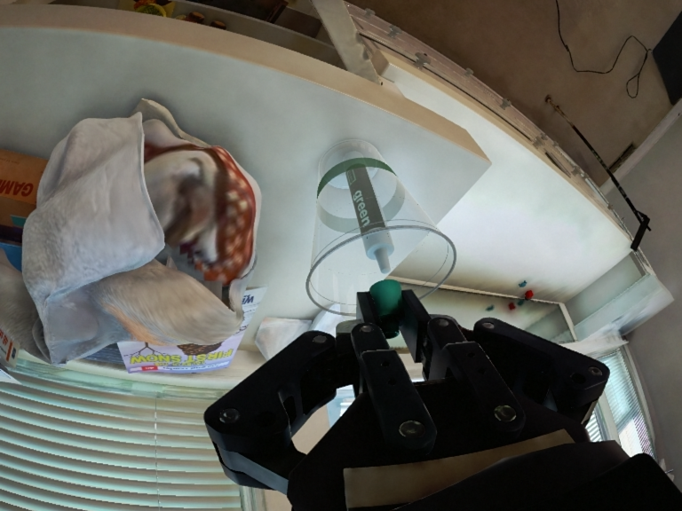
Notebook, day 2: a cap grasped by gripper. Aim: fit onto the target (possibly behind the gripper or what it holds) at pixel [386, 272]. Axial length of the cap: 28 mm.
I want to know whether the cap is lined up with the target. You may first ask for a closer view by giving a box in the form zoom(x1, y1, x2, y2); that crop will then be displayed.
zoom(320, 220, 440, 340)
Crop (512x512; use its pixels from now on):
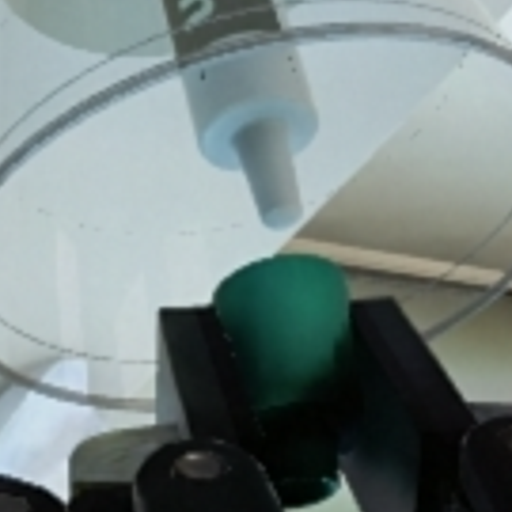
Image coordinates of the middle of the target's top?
(285, 225)
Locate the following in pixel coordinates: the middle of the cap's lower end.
(277, 288)
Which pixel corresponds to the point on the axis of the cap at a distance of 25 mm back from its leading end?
(295, 473)
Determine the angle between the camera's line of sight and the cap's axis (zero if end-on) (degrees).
59°
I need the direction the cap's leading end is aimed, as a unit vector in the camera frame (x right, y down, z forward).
[-0.01, -0.80, 0.60]
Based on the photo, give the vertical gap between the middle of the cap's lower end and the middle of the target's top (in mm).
14.7 mm
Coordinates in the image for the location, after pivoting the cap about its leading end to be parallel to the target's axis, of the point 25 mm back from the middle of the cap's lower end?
(327, 469)
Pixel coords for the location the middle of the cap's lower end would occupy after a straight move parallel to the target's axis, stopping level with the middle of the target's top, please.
(251, 193)
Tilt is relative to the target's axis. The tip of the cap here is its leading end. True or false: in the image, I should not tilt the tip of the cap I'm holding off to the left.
False
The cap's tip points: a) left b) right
b
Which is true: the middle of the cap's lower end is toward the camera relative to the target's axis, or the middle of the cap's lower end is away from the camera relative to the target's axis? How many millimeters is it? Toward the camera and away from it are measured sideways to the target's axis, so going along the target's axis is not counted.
Toward, 10.1 mm
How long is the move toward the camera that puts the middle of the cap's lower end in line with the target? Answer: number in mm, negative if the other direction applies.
-10.1
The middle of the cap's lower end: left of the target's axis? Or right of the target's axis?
Left
